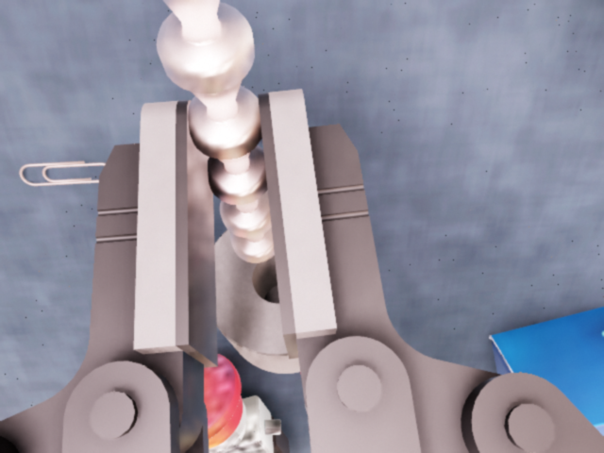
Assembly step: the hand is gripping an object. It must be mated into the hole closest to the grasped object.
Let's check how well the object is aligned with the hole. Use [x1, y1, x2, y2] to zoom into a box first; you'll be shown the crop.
[160, 90, 390, 320]
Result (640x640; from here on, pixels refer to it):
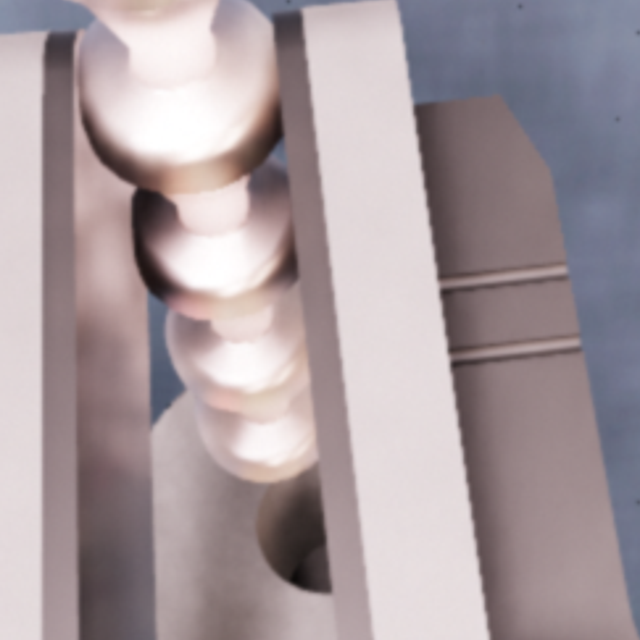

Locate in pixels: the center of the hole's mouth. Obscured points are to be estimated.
(329, 522)

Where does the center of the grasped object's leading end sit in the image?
(269, 420)

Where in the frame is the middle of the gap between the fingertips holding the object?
(206, 210)

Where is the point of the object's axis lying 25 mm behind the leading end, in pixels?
(234, 290)

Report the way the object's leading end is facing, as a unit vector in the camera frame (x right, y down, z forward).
[0.02, 0.39, 0.92]

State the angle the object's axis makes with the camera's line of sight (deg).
21.9

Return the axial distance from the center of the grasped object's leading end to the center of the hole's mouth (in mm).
24.2

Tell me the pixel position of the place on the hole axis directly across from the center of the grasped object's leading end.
(309, 439)

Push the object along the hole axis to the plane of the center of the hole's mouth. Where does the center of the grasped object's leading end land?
(294, 506)

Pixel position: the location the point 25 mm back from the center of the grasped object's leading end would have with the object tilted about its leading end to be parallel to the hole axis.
(230, 292)

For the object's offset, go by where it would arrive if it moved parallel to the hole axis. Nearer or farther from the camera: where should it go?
nearer

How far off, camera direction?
2.6 mm too far from the camera.

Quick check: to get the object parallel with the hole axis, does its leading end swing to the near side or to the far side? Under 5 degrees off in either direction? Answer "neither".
neither

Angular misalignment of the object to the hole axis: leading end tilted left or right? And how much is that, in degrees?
0.7 degrees left
